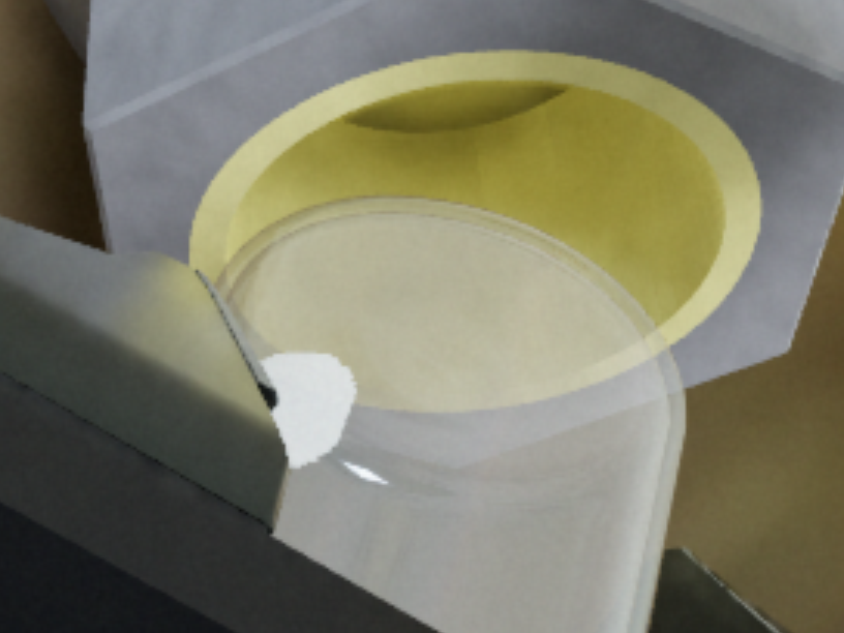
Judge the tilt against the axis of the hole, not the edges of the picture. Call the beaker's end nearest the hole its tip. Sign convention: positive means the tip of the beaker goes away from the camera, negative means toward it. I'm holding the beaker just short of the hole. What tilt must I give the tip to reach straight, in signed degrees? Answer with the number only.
-6
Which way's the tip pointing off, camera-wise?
Away from the camera.
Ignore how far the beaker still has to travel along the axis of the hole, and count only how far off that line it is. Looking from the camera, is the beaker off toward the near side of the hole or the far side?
Far side
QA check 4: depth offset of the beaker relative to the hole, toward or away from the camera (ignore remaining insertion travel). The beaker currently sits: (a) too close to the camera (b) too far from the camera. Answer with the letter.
b
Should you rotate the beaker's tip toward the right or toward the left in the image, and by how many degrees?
Toward the left, 20°
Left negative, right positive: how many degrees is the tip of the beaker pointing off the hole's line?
20°
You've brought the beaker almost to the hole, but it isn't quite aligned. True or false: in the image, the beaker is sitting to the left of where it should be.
True
